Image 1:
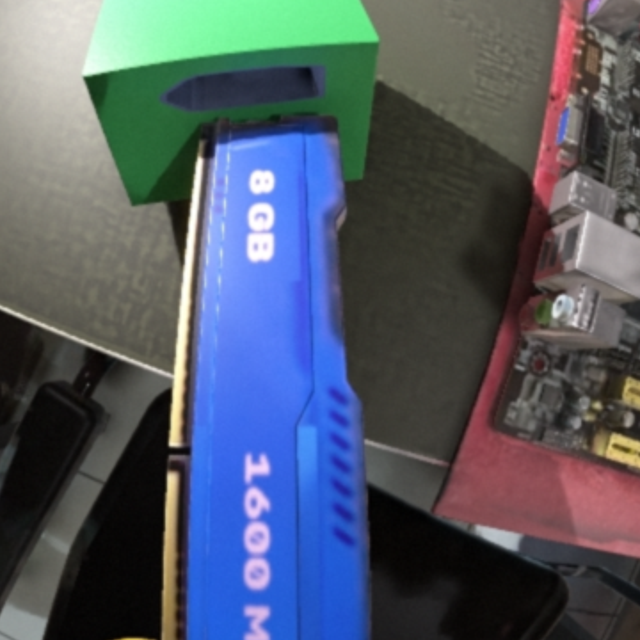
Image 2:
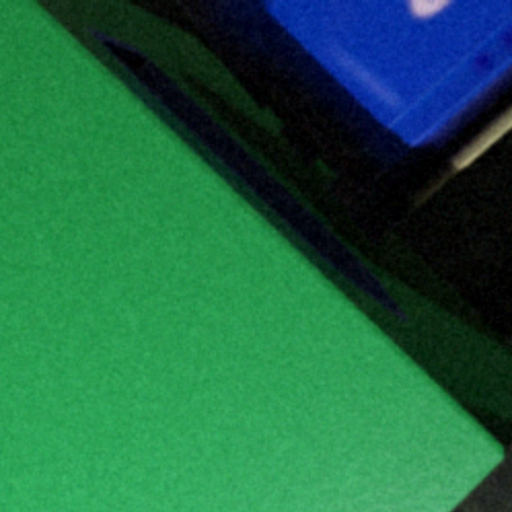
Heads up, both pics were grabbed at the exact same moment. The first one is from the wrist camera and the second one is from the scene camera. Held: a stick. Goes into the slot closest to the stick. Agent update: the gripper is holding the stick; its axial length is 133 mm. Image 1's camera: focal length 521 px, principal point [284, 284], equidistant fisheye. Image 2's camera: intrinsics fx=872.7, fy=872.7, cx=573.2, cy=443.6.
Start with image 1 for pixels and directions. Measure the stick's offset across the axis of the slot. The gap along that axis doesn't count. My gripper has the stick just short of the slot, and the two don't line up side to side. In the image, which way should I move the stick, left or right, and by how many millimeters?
Left, 5 mm
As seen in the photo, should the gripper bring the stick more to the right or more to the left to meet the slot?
It should bring it more to the left.
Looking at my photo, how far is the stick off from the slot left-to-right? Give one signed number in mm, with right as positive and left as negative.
+5 mm
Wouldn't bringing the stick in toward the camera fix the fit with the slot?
Yes
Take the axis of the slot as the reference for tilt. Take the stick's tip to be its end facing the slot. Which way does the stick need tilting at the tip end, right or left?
Left
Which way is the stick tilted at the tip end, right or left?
Right
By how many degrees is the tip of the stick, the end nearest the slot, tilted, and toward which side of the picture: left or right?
7° to the right
